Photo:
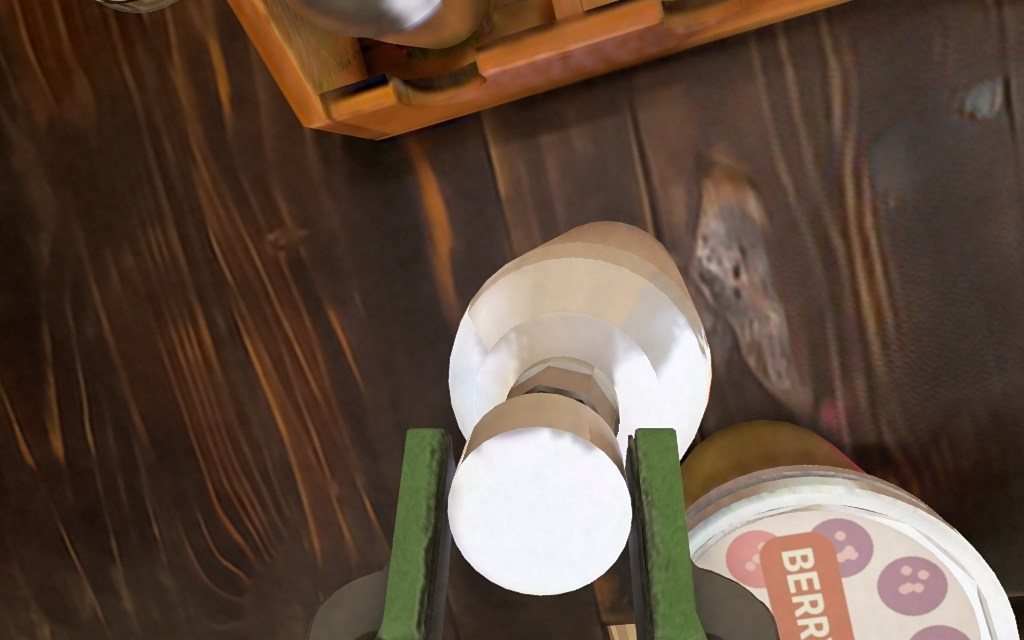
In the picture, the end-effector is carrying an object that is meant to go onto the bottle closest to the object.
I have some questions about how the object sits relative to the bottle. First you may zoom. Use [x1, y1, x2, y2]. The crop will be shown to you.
[440, 300, 700, 560]
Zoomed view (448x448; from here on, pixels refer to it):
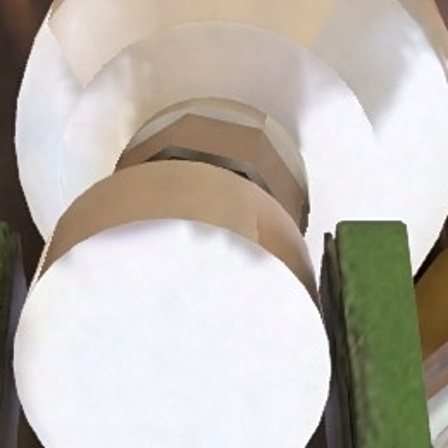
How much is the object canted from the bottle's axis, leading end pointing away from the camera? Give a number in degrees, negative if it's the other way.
0
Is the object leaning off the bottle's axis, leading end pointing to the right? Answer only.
no
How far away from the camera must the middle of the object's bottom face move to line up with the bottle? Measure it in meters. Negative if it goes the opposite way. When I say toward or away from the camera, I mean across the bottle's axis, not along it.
-0.001
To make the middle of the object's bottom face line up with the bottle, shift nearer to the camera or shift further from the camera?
nearer
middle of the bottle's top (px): (191, 247)
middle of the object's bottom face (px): (176, 291)
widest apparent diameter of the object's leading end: 277 px
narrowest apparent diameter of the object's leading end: 254 px
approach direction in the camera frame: [0.18, -0.18, 0.97]
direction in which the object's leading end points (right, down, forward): [0.08, -0.22, 0.97]
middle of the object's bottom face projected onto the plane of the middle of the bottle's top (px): (190, 252)
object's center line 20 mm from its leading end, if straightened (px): (148, 366)
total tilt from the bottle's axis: 7°
